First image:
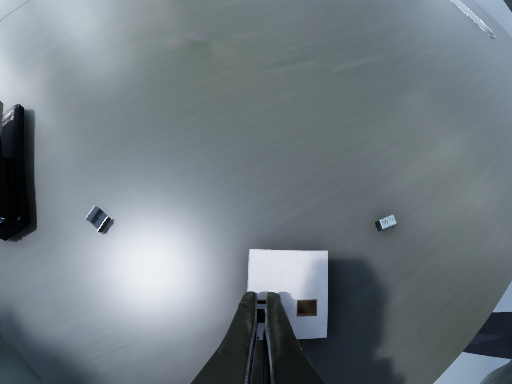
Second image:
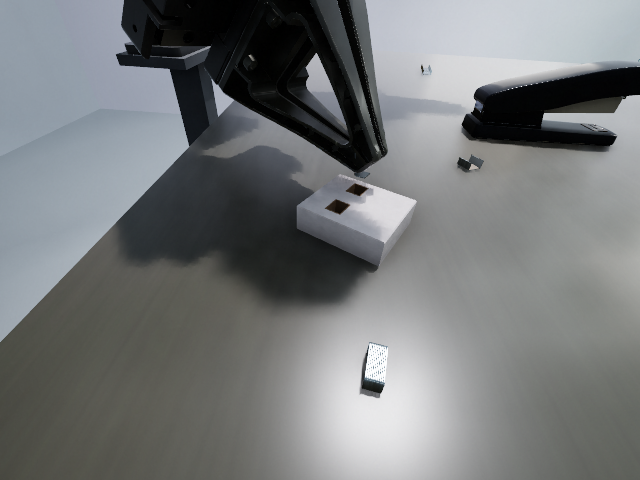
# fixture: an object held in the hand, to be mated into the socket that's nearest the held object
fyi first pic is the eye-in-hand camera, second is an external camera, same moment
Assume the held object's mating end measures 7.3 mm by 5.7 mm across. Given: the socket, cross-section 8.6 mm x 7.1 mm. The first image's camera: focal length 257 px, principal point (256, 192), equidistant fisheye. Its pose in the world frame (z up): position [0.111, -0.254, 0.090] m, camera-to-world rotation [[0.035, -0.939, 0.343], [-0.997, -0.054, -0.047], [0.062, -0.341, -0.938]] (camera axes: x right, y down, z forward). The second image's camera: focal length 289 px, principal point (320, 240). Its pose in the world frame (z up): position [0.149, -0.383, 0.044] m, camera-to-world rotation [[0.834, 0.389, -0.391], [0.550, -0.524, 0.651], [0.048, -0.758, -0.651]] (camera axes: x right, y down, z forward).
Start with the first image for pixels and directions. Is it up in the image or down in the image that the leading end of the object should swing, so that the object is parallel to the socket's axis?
Down
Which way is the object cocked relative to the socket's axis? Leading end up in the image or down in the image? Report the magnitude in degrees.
Up, 6°
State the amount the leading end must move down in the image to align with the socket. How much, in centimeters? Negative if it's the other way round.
0.02
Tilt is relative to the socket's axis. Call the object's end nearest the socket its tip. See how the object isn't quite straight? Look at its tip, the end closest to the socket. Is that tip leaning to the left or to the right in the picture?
Right
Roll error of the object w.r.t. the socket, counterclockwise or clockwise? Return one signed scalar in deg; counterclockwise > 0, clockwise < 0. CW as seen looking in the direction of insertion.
2
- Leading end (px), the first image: (260, 309)
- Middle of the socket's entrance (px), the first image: (266, 308)
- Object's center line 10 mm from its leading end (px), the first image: (260, 314)
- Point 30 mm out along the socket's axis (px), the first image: (276, 316)
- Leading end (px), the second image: (362, 175)
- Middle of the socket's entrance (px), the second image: (357, 189)
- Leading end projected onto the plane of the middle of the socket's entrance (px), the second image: (360, 186)
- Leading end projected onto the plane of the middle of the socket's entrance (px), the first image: (259, 308)
